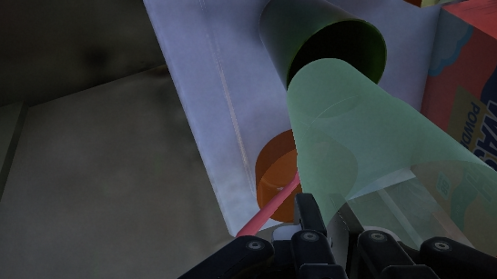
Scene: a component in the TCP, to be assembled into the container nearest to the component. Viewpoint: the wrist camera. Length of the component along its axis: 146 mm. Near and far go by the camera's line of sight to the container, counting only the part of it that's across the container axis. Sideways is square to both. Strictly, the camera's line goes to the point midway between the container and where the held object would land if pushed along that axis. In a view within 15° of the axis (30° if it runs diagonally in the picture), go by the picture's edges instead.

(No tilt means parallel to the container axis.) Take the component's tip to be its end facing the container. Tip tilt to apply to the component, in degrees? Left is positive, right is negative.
+3°

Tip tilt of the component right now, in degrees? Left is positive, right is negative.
-3°

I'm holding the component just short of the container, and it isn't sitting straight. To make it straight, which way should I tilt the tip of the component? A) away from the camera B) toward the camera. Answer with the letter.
B

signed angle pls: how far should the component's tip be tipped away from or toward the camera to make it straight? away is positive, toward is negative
-12°

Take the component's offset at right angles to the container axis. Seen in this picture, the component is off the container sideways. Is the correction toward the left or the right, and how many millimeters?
Toward the right, 16.8 mm
